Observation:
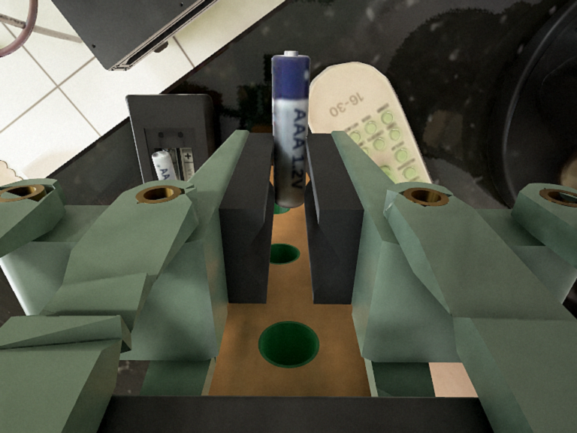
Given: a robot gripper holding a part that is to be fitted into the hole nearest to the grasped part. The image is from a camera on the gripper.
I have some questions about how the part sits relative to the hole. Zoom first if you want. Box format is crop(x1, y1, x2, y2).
crop(120, 50, 370, 300)
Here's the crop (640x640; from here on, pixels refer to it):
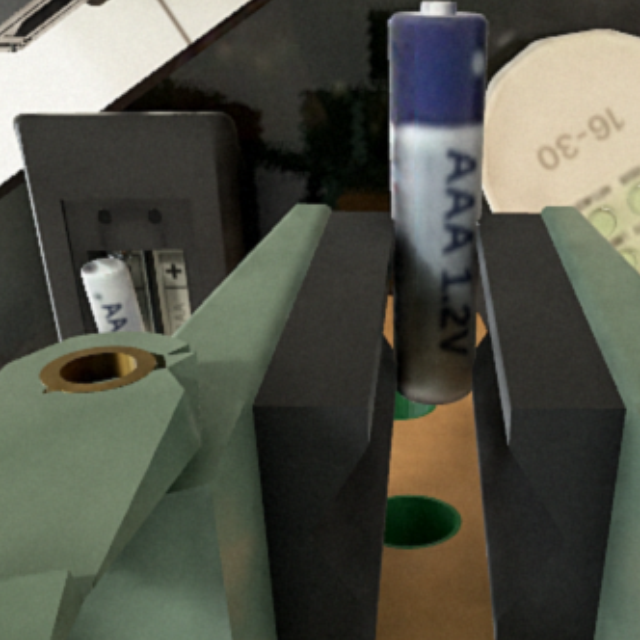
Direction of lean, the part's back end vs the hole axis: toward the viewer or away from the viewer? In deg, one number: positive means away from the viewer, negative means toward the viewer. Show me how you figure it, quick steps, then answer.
If it were straight, the part would be seen about 68° from end-on
It's seen about 63° from end-on
Its back end leans 68 - 63 = 5° toward the viewer, so its leading end points away from the viewer
=> -5
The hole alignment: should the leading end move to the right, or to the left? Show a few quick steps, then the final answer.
Leading end at [434, 390], hole at [408, 520]
Gap along the axis ≈ 19.1 mm
Pushed straight in, it lands at [432, 518]
Its miss has a component of 24.0 px to the right
Scale that way ≈ 7.26 px/mm
Offset = 24.0 / 7.26 = 3.3 mm
=> Left
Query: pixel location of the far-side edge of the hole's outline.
[409, 497]
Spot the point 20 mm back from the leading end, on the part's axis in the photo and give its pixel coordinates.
[436, 237]
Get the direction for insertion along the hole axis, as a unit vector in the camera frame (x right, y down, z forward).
[-0.01, 0.91, 0.41]
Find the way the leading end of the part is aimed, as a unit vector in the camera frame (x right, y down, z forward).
[-0.01, 0.87, 0.49]
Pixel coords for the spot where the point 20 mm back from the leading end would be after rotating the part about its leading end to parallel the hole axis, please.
[435, 233]
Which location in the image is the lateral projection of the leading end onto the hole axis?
[408, 391]
